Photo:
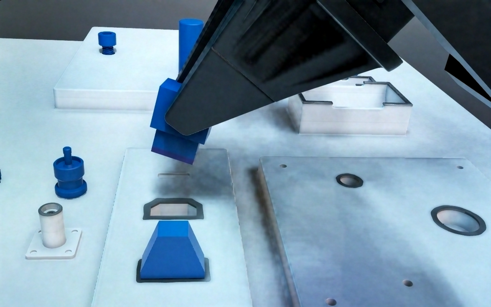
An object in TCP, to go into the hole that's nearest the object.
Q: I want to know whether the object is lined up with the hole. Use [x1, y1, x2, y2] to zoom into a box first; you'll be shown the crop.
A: [100, 120, 240, 260]
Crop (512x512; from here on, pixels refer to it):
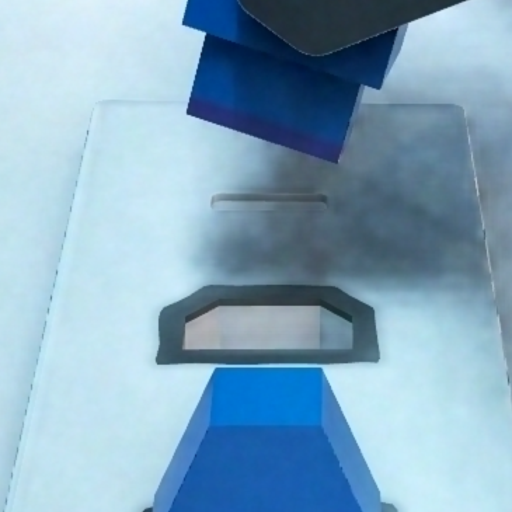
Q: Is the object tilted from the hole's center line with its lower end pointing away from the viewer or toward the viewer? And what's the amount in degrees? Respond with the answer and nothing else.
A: 0°
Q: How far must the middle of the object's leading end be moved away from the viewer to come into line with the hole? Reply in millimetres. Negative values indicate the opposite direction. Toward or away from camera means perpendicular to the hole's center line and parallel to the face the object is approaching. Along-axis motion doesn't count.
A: -2
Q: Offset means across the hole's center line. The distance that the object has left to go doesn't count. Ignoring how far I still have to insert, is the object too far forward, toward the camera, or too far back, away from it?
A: It's too far back.
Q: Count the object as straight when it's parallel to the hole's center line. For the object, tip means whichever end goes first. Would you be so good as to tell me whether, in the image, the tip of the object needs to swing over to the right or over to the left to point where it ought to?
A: It needs to swing 13° over to the right.
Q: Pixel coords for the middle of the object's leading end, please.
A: [270, 124]
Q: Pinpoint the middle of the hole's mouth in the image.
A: [269, 323]
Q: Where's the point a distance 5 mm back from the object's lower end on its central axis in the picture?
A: [281, 83]
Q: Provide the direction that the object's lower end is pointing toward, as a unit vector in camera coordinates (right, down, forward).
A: [-0.29, 0.86, 0.41]
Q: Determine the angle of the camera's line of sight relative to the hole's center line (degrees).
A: 56
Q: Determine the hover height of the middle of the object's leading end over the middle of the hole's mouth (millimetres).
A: 24
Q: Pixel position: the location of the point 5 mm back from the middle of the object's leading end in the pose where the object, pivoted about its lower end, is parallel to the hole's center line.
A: [270, 81]
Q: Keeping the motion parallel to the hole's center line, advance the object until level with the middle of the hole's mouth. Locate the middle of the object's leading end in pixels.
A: [269, 312]
